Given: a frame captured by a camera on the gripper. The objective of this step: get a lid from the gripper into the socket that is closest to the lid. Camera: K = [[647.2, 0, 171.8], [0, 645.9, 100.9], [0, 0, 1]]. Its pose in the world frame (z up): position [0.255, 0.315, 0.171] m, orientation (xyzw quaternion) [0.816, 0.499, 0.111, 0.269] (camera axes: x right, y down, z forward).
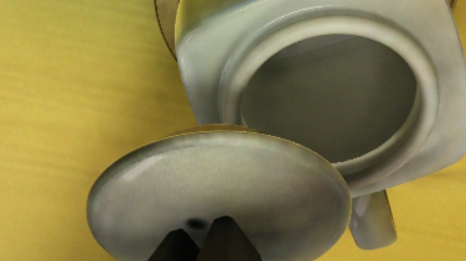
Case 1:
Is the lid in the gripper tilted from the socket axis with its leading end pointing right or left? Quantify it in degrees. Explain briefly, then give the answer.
Leading end at [215, 175]
10 mm back along its center line: [217, 213]
If it were straight, that would be at [214, 206]
The difference has a component of 1.8 px right
At about 4.72 px/mm, that's 1.8 / 4.72 = 0.4 mm
Its tail end leans asin(0.4 / 10) = 2° that way, so its leading end points left
Answer: Left, 2 deg
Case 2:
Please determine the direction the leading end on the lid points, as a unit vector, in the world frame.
[-0.24, 0.05, -0.97]
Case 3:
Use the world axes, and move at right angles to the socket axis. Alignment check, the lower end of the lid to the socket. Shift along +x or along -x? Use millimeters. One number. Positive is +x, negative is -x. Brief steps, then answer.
Move right ≈ 26.4 mm, along [0.35, 0.94, 0.00]
Move farther from the camera ≈ -6.3 mm, along [0.94, -0.35, 0.00]
x: 26.4 × 0.35 + -6.3 × 0.94 = 3.3 mm
Answer: +3.3
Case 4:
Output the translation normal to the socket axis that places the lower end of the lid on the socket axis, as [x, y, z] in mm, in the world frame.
[3.4, 26.9, 0.0]
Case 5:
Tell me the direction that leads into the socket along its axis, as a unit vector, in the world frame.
[0.00, 0.00, -1.00]
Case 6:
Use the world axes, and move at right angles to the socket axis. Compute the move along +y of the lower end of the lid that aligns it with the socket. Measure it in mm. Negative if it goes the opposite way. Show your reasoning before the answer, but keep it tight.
Move right ≈ 26.4 mm, along [0.35, 0.94, 0.00]
Move farther from the camera ≈ -6.3 mm, along [0.94, -0.35, 0.00]
y: 26.4 × 0.94 + -6.3 × -0.35 = 27.0 mm
Answer: +27.0
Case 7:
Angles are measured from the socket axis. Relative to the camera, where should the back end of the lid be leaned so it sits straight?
Toward the camera
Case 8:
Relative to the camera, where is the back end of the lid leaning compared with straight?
Away from the camera
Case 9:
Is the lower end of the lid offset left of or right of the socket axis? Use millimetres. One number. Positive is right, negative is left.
-26.4
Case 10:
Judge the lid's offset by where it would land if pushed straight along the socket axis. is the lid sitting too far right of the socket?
no
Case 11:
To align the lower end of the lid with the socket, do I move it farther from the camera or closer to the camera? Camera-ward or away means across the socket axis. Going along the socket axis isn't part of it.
Closer
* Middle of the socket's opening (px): [330, 114]
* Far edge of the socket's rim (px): [331, 184]
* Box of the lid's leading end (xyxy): [133, 122, 298, 220]
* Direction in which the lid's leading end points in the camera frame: [0.01, -0.73, 0.68]
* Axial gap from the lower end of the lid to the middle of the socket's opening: 11.7 mm
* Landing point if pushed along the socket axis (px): [217, 143]
